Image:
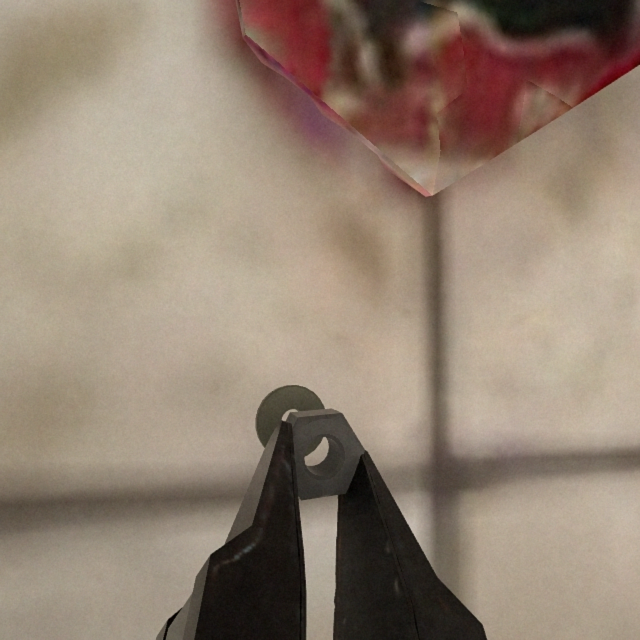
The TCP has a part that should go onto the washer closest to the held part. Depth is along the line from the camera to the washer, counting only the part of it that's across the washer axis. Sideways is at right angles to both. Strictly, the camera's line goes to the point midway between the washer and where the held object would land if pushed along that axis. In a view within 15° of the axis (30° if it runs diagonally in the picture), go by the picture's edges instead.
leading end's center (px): (311, 447)
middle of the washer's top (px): (293, 422)
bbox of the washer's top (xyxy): [257, 384, 327, 459]
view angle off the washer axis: 18°
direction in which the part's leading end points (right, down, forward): [-0.30, 0.05, 0.95]
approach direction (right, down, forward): [-0.35, 0.14, 0.92]
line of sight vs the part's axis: 21°
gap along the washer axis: 8 mm
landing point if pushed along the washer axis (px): (299, 443)
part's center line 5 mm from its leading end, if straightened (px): (320, 450)
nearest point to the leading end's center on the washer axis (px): (305, 424)
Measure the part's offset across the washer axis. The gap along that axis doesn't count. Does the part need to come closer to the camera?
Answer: Yes.
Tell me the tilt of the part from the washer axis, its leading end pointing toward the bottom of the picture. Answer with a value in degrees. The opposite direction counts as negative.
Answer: -6
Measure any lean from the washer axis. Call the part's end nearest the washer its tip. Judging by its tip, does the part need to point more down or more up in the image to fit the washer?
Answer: down
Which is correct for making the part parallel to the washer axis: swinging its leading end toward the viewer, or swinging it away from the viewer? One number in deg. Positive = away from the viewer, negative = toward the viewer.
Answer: -1
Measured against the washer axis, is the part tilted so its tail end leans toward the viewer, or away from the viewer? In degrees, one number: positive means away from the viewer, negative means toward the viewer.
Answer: -1
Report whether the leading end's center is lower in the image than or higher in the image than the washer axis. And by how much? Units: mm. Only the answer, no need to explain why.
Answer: 4 mm lower
